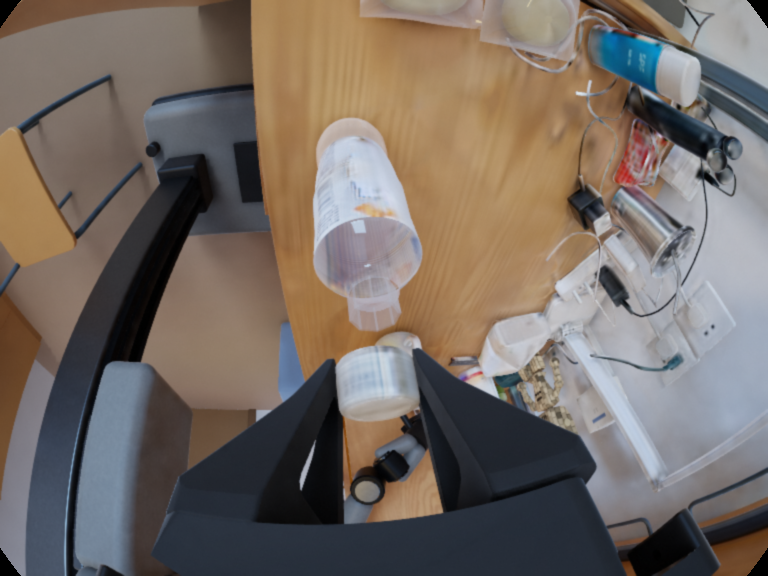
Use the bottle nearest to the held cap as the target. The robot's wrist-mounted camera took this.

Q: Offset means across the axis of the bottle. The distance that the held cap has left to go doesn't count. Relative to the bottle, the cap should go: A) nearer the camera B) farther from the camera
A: B
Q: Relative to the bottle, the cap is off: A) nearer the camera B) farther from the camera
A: A
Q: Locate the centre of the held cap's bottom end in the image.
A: (373, 362)
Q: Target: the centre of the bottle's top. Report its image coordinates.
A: (375, 317)
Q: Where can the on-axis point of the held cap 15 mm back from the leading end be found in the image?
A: (379, 399)
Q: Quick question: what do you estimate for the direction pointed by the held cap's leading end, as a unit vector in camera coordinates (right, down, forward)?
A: [-0.14, -0.75, 0.64]
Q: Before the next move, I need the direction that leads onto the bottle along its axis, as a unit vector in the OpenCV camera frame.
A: [-0.15, -0.73, 0.66]
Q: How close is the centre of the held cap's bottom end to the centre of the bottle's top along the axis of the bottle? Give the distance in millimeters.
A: 29.4 mm
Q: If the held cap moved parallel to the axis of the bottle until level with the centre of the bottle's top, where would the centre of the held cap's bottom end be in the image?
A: (365, 303)
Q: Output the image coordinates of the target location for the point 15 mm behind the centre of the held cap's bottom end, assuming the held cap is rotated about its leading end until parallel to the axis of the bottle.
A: (379, 398)
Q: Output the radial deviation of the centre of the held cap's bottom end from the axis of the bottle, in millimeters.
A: 11.8 mm
